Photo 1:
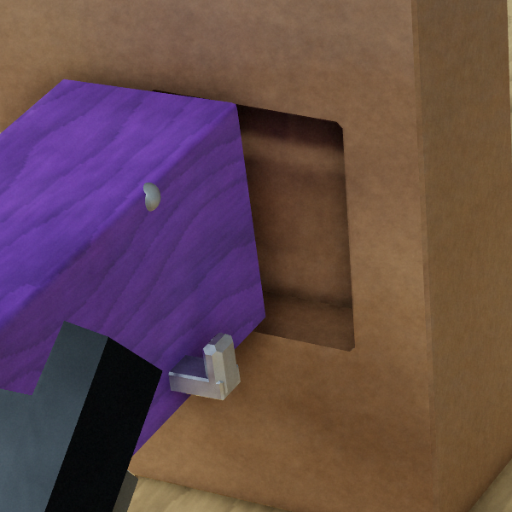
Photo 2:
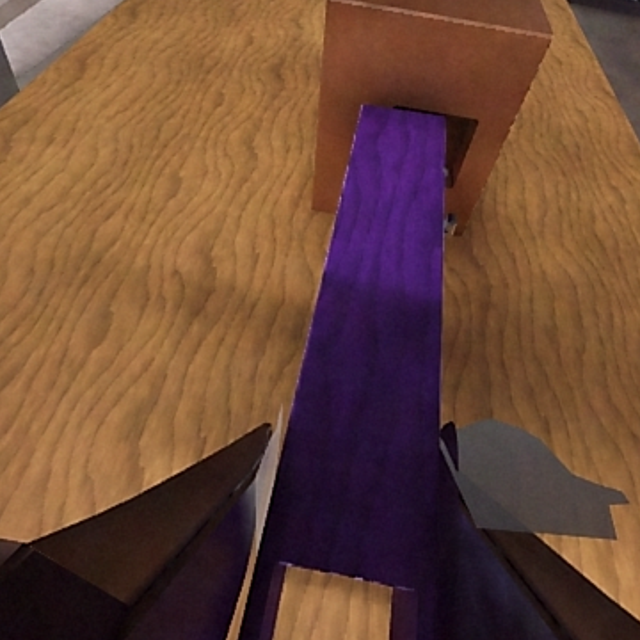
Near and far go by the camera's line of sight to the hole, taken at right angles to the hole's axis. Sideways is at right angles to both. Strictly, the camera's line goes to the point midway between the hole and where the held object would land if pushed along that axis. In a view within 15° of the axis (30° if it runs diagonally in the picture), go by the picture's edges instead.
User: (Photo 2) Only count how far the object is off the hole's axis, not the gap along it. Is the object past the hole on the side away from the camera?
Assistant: No

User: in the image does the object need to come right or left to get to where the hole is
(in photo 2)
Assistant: right

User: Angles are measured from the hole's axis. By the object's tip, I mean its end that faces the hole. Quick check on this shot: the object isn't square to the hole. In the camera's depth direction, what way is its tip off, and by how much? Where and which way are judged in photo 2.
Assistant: Toward the camera, 2°

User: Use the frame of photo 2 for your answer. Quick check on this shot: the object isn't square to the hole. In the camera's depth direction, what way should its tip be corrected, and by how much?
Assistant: Away from the camera, 2°

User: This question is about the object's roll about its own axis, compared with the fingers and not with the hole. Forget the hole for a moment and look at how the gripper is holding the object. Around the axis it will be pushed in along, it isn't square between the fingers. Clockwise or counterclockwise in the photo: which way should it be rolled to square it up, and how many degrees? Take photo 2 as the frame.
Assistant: clockwise, 3 degrees

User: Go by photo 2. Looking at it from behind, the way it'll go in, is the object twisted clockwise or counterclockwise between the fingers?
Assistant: counterclockwise

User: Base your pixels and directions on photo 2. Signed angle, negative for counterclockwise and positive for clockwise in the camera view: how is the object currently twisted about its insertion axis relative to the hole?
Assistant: -3°
